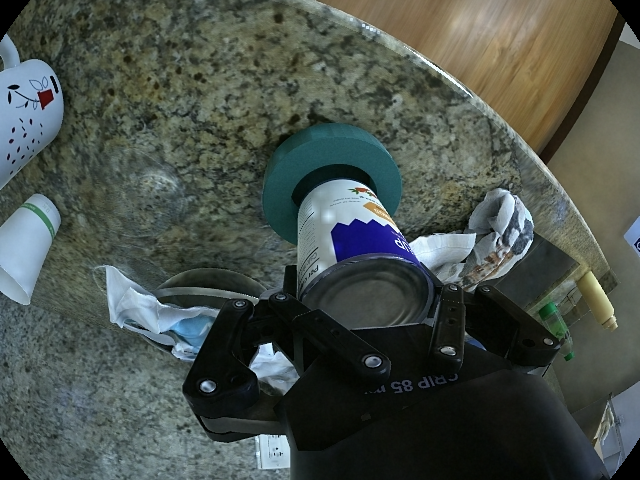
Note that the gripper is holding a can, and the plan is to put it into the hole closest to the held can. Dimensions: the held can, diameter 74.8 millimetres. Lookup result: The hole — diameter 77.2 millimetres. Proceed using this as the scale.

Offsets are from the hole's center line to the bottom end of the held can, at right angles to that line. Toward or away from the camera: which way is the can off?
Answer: Away from the camera
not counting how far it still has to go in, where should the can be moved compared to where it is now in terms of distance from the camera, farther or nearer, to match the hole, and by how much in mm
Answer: nearer, 10.8 mm
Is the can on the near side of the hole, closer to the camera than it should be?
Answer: No
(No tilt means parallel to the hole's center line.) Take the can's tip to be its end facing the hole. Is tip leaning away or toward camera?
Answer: away
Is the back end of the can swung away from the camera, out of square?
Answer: No
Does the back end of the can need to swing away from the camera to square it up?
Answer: Yes
